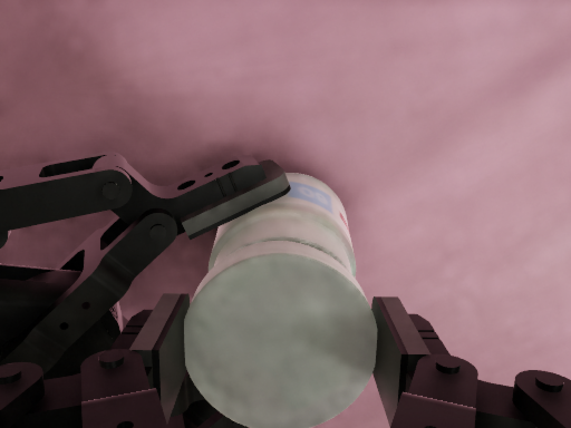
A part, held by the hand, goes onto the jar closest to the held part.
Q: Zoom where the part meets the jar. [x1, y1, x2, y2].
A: [160, 108, 480, 428]
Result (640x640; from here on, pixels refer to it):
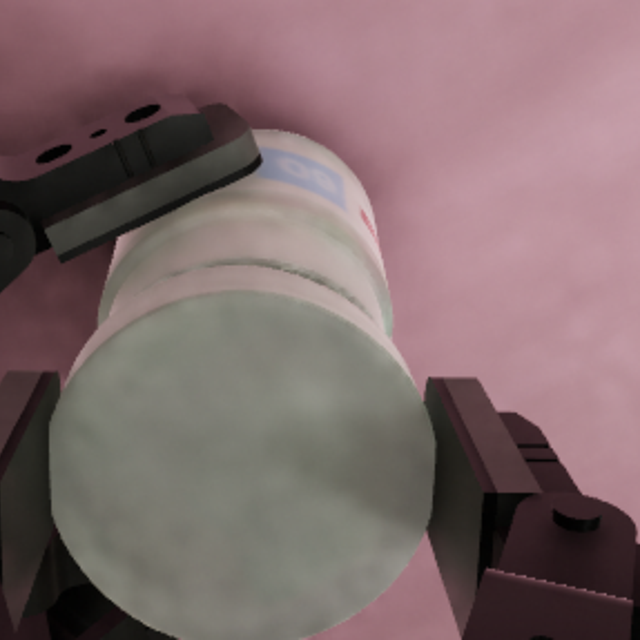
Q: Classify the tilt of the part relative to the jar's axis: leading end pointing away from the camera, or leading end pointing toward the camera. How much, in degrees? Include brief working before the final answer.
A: If it were straight, the part would be seen about 39° from end-on
It's seen about 26° from end-on
Its back end leans 39 - 26 = 13° toward the camera, so its leading end points away from the camera
Answer: away, 13°
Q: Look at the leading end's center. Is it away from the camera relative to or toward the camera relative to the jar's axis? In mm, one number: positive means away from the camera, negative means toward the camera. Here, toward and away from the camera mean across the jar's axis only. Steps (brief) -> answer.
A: Leading end at (240, 436), jar at (242, 383)
Gap along the axis ≈ 8.3 mm
Pushed straight on, it lands at (241, 402)
Its miss has a component of 18.6 px away from the camera
Scale that way ≈ 5.17 px/mm
Offset = 18.6 / 5.17 = 3.6 mm
Answer: +3.6
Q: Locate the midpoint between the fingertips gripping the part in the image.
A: (241, 445)
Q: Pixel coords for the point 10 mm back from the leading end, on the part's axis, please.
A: (238, 468)
